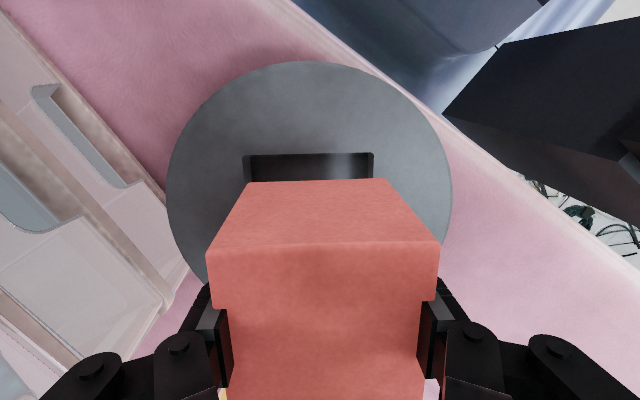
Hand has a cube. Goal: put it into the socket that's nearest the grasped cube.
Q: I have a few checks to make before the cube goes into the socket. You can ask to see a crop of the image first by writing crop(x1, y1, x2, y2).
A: crop(140, 60, 480, 400)
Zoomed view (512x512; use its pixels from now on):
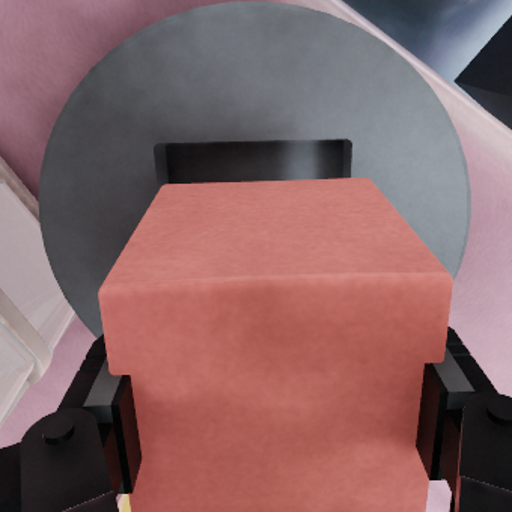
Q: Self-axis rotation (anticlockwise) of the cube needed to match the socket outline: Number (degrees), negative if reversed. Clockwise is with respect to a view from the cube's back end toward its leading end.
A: 0
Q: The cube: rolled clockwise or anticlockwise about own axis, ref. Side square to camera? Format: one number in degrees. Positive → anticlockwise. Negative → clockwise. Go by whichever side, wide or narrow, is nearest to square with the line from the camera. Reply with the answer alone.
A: -2
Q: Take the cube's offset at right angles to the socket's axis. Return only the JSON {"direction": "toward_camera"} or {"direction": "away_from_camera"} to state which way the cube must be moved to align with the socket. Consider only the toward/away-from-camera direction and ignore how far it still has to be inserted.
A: {"direction": "toward_camera"}
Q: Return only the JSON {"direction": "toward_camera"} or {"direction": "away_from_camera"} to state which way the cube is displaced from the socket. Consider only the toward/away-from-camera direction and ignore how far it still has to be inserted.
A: {"direction": "away_from_camera"}
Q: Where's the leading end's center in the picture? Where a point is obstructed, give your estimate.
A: (268, 275)
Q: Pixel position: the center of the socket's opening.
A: (255, 234)
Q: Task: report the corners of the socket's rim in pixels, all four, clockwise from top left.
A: (152, 143), (352, 138), (345, 314), (171, 317)
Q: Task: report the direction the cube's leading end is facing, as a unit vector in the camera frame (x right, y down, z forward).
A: [-0.04, -0.34, 0.94]
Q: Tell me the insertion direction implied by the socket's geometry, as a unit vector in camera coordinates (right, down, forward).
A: [-0.01, -0.35, 0.94]
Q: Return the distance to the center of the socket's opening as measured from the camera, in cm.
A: 19.1 cm
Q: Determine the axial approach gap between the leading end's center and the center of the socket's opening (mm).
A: 26.4 mm
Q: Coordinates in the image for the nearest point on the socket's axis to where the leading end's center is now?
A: (253, 264)
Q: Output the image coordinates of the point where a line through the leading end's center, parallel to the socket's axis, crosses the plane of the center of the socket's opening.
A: (268, 244)
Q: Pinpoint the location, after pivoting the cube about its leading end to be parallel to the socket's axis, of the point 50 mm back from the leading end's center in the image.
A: (269, 370)
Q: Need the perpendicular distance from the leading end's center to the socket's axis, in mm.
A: 6.8 mm
